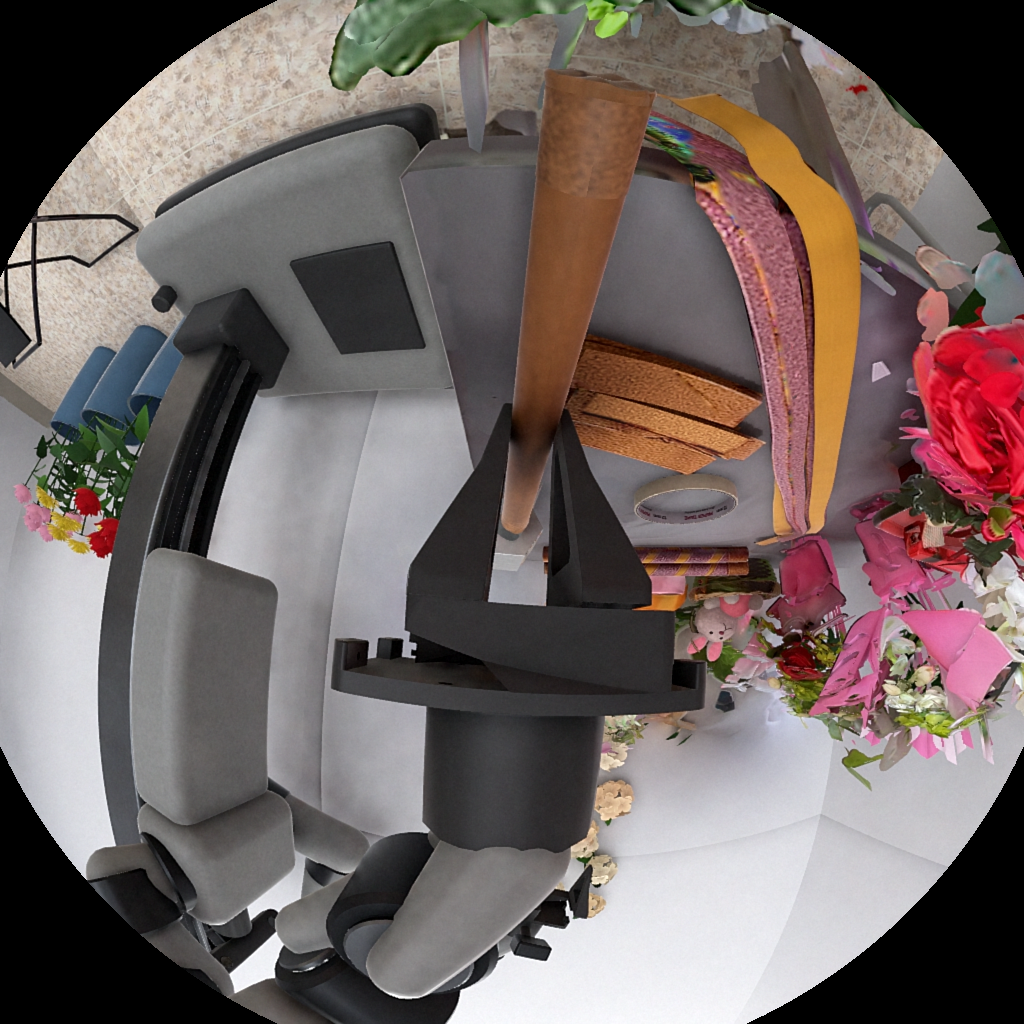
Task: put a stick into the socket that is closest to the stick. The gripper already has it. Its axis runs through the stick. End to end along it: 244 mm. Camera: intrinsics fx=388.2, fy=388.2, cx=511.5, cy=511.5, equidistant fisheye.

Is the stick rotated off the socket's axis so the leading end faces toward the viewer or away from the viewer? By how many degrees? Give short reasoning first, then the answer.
If it were straight, the stick would be seen about 18° from end-on
It's seen about 17° from end-on
Its tail end leans 18 - 17 = 1° toward the viewer, so its leading end points away from the viewer
So: 1° away
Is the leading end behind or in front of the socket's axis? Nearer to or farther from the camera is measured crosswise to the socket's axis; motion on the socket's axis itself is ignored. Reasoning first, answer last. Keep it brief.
Leading end at (515, 520), socket at (509, 525)
Gap along the axis ≈ 2.4 mm
Pushed straight in, it lands at (514, 521)
Its miss has a component of 5.7 px away from the viewer
Scale that way ≈ 1.4 px/mm
Offset = 5.7 / 1.4 = 4.1 mm
So: Behind
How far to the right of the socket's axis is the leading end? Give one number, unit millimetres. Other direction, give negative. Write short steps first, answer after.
Leading end at (515, 520), socket at (509, 525)
Gap along the axis ≈ 2.4 mm
Pushed straight in, it lands at (514, 521)
Its miss has a component of 3.5 px to the right
Scale that way ≈ 1.46 px/mm
Offset = 3.5 / 1.46 = 2.4 mm
So: +2.4
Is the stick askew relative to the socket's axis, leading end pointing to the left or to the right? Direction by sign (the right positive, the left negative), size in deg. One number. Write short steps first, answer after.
Leading end at (515, 520)
50 mm back along its center line: (520, 494)
If it were straight, that would be at (522, 494)
The difference has a component of 1.8 px to the left
At about 1.79 px/mm, that's 1.8 / 1.79 = 1.0 mm
Its tail end leans asin(1.0 / 50) = 1° that way, so its leading end points to the right
So: +1
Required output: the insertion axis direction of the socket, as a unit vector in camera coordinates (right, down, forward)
[-0.07, 0.31, 0.95]
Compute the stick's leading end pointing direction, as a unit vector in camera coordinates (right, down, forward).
[-0.05, 0.31, 0.95]
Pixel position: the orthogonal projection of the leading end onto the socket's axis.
(510, 524)
